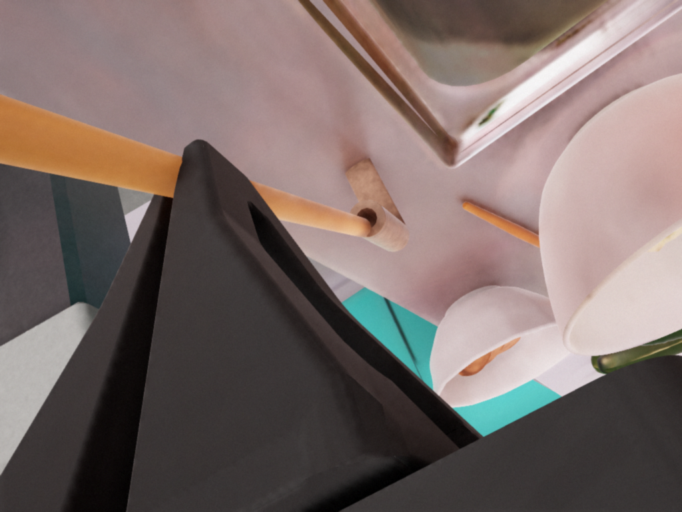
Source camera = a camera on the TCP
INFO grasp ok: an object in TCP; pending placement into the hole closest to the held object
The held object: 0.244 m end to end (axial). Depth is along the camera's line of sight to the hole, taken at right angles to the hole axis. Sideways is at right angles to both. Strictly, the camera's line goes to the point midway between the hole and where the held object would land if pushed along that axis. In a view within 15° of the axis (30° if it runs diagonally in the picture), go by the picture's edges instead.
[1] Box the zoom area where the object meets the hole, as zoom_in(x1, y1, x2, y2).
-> zoom_in(310, 180, 410, 280)
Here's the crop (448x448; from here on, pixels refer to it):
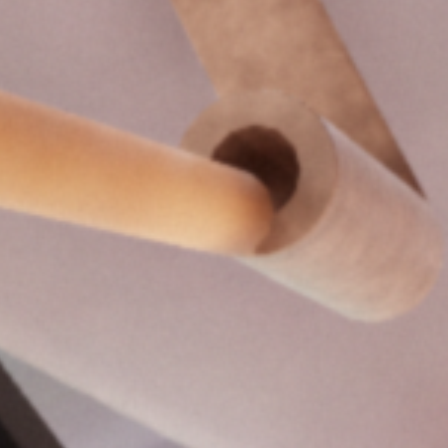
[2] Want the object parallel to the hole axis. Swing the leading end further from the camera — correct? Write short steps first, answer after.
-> Leading end at (234, 213)
50 mm back along its center line: (47, 162)
If it were straight, that would be at (36, 99)
The difference has a component of 41.7 px nearer to the camera
At about 14.45 px/mm, that's 41.7 / 14.45 = 2.9 mm
Its back end leans asin(2.9 / 50) = 3° that way, so its leading end points further from the camera
Final answer: no
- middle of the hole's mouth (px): (253, 172)
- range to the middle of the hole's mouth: 23.2 cm
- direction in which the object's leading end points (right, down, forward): [0.27, 0.02, 0.96]
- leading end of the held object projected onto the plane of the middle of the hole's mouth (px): (238, 215)
